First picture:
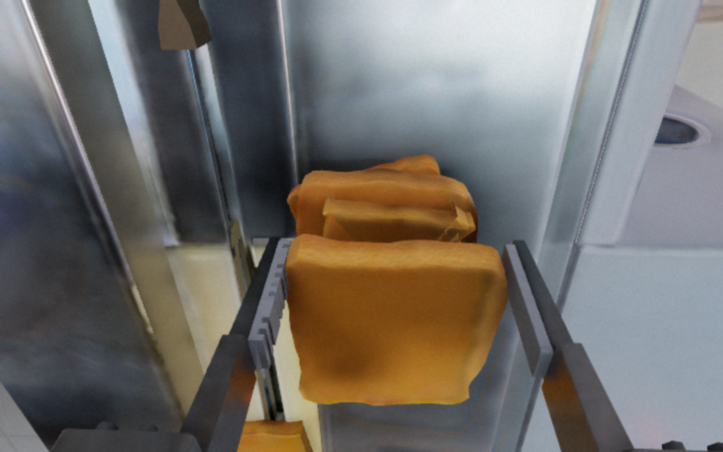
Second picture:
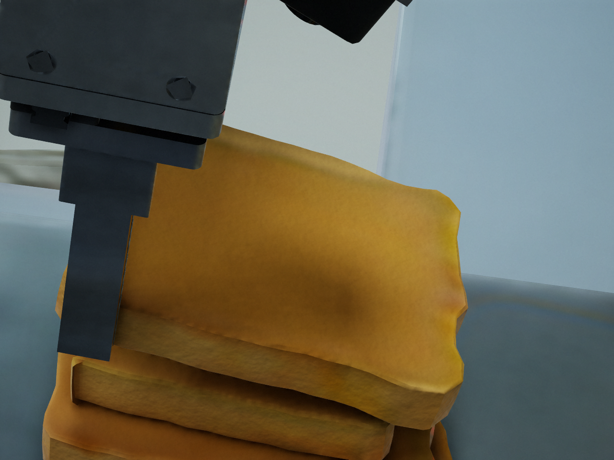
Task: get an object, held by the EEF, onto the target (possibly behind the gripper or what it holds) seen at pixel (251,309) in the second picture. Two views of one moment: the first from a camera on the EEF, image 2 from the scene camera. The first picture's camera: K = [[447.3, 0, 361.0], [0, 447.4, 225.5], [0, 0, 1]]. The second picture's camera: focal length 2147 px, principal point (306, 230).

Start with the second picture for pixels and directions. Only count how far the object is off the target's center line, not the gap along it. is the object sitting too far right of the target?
yes
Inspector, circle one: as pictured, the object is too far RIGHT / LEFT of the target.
Right
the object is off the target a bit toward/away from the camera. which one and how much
toward, 1.3 mm
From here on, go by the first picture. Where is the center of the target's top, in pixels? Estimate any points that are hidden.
(392, 294)
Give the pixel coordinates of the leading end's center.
(389, 320)
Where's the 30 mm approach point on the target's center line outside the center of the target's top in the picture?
(393, 349)
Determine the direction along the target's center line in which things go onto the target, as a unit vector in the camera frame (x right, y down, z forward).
[0.05, -0.53, 0.85]
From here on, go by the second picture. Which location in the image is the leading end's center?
(270, 281)
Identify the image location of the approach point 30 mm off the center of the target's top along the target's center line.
(261, 214)
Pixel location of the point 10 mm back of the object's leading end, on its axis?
(281, 250)
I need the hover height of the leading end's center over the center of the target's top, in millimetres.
10.9
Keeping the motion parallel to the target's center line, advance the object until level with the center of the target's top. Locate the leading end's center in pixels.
(267, 315)
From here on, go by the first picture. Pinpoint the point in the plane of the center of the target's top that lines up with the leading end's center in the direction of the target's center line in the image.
(389, 301)
